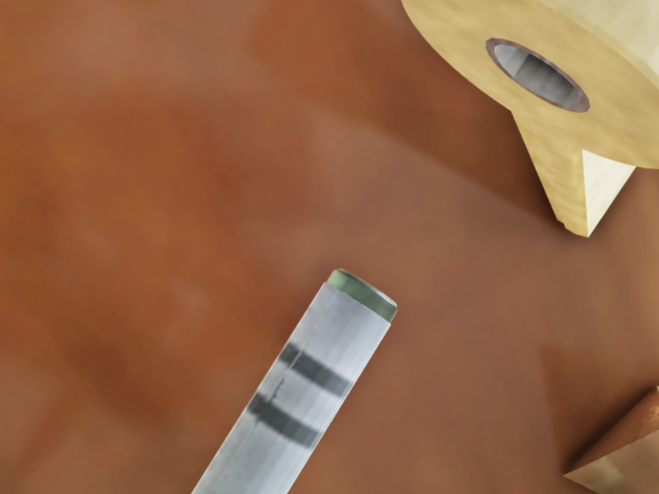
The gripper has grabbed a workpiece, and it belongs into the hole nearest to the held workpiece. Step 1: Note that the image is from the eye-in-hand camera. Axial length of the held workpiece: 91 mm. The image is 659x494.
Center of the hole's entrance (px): (536, 76)
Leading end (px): (368, 285)
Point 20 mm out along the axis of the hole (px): (424, 245)
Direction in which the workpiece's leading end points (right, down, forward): [0.53, -0.84, 0.09]
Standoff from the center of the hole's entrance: 2.6 cm
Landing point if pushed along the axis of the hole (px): (516, 62)
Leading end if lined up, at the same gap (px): (388, 298)
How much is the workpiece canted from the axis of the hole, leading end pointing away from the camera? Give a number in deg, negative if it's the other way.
7
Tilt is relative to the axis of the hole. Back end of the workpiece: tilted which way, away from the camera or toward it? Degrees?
Toward the camera, 7°
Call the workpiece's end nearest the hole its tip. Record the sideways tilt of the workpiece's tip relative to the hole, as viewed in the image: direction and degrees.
Left, 2°
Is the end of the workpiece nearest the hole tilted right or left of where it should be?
left
